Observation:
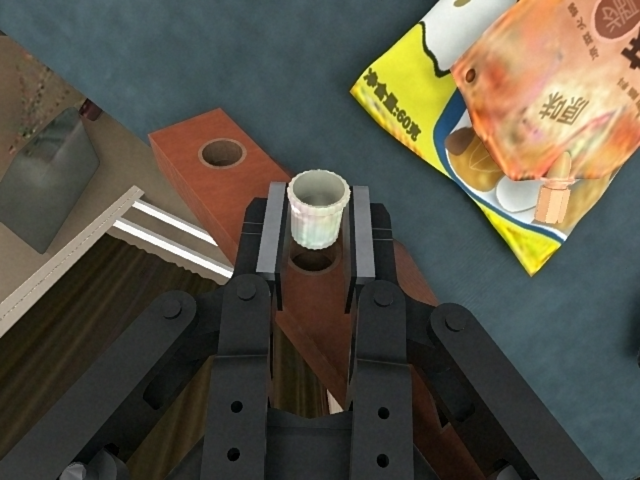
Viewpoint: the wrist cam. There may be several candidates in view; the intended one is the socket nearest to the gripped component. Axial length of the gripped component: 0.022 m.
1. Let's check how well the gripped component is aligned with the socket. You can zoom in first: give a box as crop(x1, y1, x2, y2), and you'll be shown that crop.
crop(240, 160, 410, 330)
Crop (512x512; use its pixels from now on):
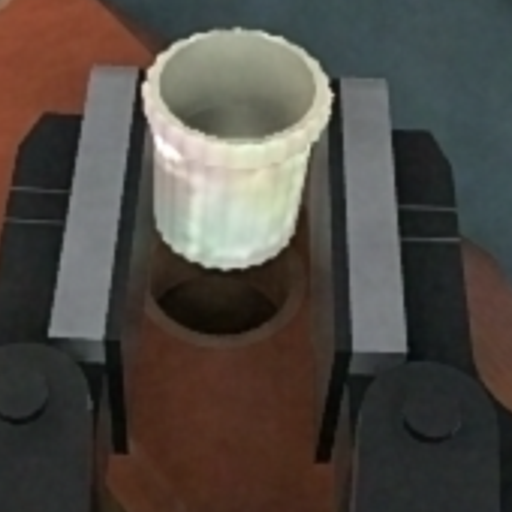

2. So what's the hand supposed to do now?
Tilt the gripped component's back end 3.6° towards the camera, pivoting on its leading end. Shift the gripped component 1.7 mm away from the camera. Then guide it straight in.
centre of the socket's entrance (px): [218, 276]
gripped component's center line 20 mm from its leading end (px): [230, 97]
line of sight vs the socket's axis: 36.5°
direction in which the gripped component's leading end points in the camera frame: [-0.04, 0.66, 0.75]
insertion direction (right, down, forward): [-0.05, 0.62, 0.79]
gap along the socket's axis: 12.5 mm
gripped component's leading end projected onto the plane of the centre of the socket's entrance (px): [221, 287]
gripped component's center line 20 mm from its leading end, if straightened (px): [231, 105]
